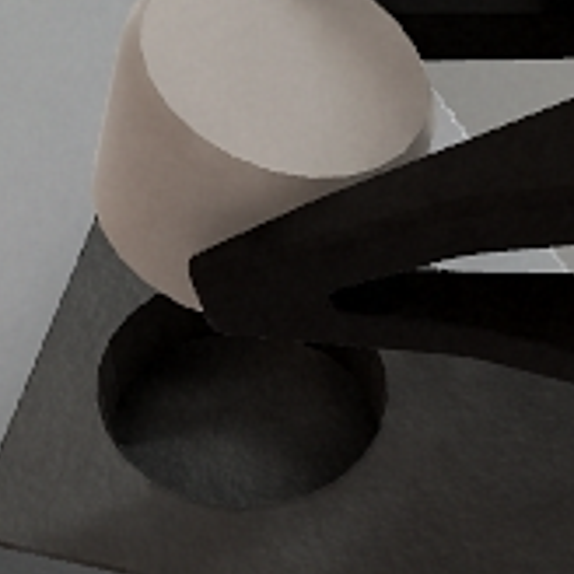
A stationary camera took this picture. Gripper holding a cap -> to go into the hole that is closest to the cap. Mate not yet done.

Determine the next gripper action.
Tilt the cap's rear end 13 degrees left and 3 degrees away from the camera, pivoting on its bottom. Shift the cap 4.6 mm toward the camera. Then push it straight in.

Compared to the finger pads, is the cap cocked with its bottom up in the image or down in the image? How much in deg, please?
0 degrees

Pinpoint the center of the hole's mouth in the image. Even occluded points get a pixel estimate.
(243, 384)

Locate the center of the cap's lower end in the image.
(239, 204)

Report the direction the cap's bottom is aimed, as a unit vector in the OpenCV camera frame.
[-0.35, 0.47, 0.81]

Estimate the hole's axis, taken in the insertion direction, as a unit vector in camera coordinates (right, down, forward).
[-0.12, 0.52, 0.85]

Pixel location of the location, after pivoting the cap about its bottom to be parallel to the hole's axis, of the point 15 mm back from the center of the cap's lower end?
(236, 129)

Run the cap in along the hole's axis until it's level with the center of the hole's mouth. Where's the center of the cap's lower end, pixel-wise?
(244, 358)

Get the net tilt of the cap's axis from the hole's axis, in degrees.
14
